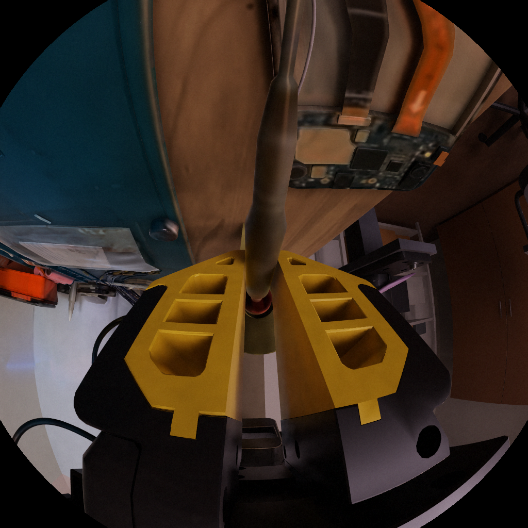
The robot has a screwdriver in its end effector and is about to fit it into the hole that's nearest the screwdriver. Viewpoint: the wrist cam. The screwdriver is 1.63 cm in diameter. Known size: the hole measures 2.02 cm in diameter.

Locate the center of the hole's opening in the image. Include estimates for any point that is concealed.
x=257, y=301
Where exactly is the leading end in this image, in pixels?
x=256, y=300
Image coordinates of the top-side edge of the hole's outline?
x=257, y=284
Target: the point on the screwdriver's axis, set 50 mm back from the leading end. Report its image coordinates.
x=261, y=259
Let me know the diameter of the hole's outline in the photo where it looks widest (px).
35 px
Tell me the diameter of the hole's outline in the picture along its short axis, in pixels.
34 px
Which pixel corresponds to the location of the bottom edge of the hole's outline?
x=257, y=318
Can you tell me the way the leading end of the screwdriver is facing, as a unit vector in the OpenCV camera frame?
[-0.07, 0.43, 0.90]
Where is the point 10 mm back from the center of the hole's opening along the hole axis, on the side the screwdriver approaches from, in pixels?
x=256, y=299
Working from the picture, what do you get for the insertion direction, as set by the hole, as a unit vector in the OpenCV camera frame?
[0.03, 0.26, 0.96]
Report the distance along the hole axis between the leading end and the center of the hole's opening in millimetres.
Can't tell exactly when looking along the axis: probably 3 to 17 mm. A side view would settle it.
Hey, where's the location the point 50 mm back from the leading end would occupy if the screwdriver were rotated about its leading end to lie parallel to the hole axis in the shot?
x=246, y=285
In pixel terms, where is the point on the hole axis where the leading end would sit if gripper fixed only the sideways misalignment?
x=256, y=299
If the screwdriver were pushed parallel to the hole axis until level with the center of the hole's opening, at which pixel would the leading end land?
x=257, y=301
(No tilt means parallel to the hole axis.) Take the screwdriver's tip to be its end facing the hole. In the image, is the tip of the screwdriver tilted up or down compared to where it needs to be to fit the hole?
down
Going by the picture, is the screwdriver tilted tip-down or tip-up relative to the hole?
tip-down
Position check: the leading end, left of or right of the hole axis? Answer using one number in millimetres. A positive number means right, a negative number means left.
0
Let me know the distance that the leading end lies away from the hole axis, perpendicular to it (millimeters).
0 mm
